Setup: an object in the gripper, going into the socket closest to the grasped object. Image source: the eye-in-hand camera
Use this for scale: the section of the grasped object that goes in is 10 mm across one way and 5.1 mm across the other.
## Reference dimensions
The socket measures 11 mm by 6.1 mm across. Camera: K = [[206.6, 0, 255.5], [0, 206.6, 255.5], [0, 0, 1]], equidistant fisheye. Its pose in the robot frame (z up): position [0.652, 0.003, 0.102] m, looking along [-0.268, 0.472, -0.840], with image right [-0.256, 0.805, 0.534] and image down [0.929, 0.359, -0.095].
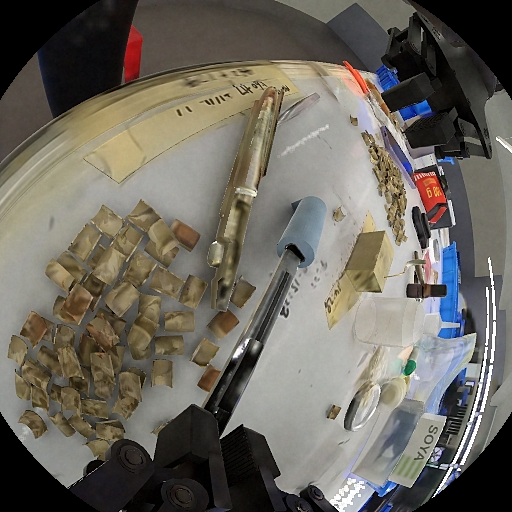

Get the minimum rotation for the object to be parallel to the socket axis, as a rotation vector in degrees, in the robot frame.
[0, -1, 0]
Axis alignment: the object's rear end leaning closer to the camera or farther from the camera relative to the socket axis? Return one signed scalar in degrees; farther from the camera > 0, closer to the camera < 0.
1
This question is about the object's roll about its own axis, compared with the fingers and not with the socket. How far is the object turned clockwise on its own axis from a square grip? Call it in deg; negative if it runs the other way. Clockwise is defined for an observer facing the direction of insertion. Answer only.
-3
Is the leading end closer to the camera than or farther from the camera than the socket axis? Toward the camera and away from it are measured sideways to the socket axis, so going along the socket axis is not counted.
Farther
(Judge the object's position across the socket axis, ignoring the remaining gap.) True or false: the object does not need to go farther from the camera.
True
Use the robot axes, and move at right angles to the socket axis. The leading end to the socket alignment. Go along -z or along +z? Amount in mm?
2.0 mm +z
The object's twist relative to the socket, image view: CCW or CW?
CCW
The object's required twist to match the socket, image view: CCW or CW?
CW
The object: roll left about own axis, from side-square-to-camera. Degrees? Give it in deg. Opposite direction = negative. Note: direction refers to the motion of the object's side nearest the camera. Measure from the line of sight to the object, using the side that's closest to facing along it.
-26
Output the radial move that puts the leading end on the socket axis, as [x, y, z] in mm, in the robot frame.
[-0.8, -0.2, 2.0]
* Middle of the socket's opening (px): (295, 253)
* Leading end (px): (292, 256)
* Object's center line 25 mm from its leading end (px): (275, 293)
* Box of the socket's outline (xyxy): [286, 244, 303, 261]
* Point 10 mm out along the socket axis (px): (289, 266)
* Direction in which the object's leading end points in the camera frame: [0.40, -0.63, 0.67]
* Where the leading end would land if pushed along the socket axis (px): (292, 255)
